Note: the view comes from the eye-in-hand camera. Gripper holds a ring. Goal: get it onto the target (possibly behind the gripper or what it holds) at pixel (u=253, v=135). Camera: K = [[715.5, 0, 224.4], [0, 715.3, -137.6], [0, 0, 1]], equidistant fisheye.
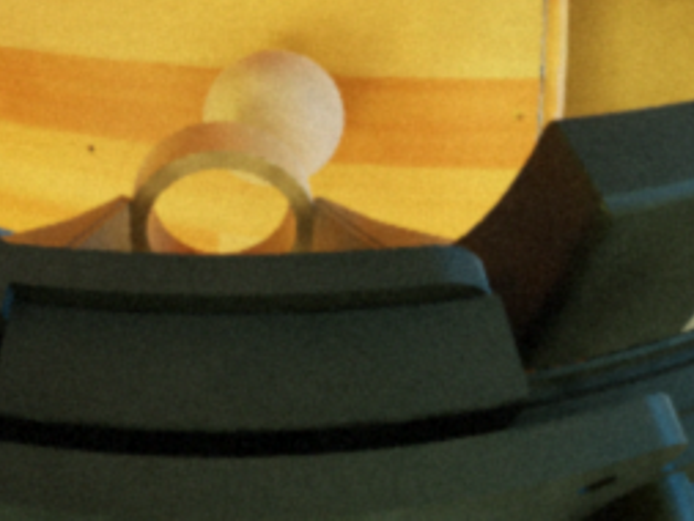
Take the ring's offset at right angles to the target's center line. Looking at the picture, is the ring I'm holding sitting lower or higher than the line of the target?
lower
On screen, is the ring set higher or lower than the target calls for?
lower
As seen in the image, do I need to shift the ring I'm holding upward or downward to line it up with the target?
upward
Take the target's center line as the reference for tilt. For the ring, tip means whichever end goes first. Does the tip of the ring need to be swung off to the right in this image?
Yes.
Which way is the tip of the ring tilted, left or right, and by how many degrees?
Left, 19.3 degrees
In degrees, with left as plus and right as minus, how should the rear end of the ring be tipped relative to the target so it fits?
+19.3°
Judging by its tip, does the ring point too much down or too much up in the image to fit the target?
up
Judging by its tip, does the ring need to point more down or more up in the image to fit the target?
down
